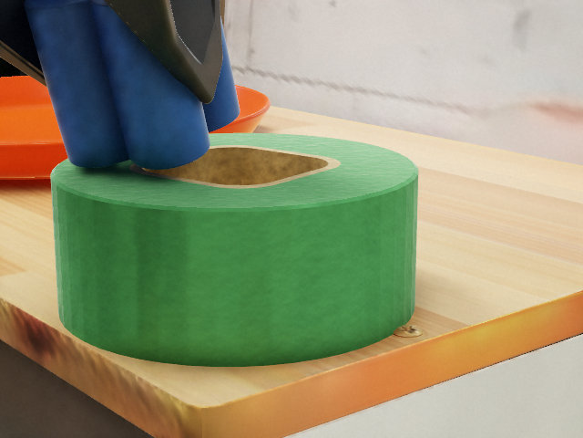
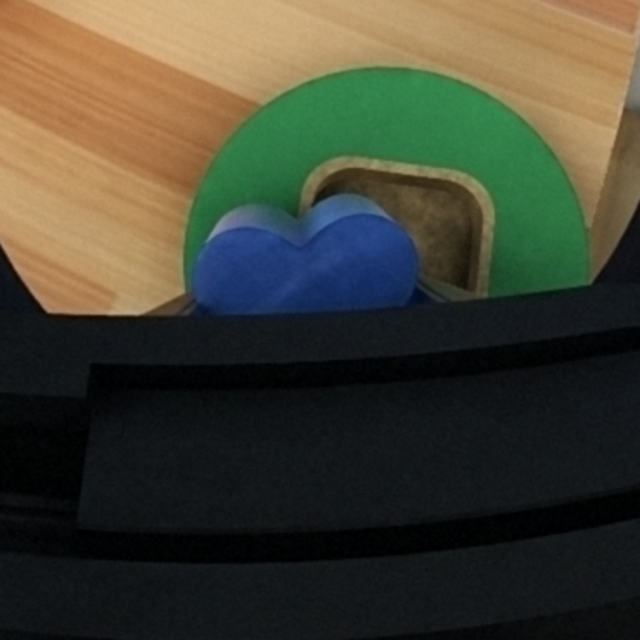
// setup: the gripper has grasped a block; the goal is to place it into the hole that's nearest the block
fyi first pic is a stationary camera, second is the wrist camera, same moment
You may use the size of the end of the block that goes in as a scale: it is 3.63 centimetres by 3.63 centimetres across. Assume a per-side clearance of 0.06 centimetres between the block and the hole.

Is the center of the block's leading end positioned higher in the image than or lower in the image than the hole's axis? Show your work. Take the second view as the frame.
Leading end at [306, 285], hole at [392, 256]
Gap along the axis ≈ 7.0 mm
Pushed straight in, it lands at [304, 289]
Its miss has a component of 32.1 px down in the image
Scale that way ≈ 4.61 px/mm
Offset = 32.1 / 4.61 = 7.0 mm
=> Lower
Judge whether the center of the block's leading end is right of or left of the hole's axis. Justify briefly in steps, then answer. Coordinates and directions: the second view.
Leading end at [306, 285], hole at [392, 256]
Gap along the axis ≈ 7.0 mm
Pushed straight in, it lands at [304, 289]
Its miss has a component of 88.3 px left
Scale that way ≈ 4.77 px/mm
Offset = 88.3 / 4.77 = 18.5 mm
=> Left
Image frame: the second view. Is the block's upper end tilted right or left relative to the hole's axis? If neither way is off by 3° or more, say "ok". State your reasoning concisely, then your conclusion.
Leading end at [306, 285]
20 mm back along its center line: [308, 306]
If it were straight, that would be at [310, 273]
The difference has a component of 2.2 px left
At about 5.62 px/mm, that's 2.2 / 5.62 = 0.4 mm
Its upper end leans asin(0.4 / 20) = 1° that way, so its leading end points right
=> ok
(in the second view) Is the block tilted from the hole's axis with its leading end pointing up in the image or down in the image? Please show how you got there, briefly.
Leading end at [306, 285]
20 mm back along its center line: [308, 306]
If it were straight, that would be at [310, 273]
The difference has a component of 32.2 px down in the image
At about 5.41 px/mm, that's 32.2 / 5.41 = 6.0 mm
Its upper end leans asin(6.0 / 20) = 17° that way, so its leading end points up in the image
=> Up
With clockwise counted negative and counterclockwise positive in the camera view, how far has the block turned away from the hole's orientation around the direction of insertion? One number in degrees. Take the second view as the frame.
+16°
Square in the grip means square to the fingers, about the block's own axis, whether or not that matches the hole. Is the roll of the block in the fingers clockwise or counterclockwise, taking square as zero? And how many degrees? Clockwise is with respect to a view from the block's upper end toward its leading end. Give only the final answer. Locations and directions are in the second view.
Counterclockwise, 3°
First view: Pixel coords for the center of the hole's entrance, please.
[235, 164]
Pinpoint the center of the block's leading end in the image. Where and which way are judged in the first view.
[155, 134]
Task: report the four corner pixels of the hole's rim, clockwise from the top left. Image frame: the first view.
[125, 167], [227, 144], [343, 161], [245, 189]
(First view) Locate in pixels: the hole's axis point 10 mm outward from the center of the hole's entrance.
[235, 124]
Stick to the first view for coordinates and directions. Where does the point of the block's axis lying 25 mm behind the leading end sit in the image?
[131, 37]
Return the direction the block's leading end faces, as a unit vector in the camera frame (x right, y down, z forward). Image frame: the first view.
[0.16, 0.86, 0.48]
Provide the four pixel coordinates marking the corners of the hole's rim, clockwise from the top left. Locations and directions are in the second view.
[318, 161], [486, 184], [469, 352], [290, 329]
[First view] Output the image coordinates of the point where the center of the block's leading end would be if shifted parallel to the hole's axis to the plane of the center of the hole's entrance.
[156, 162]
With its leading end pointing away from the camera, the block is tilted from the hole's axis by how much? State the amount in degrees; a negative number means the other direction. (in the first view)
14
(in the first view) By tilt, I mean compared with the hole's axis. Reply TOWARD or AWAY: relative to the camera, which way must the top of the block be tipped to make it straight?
AWAY
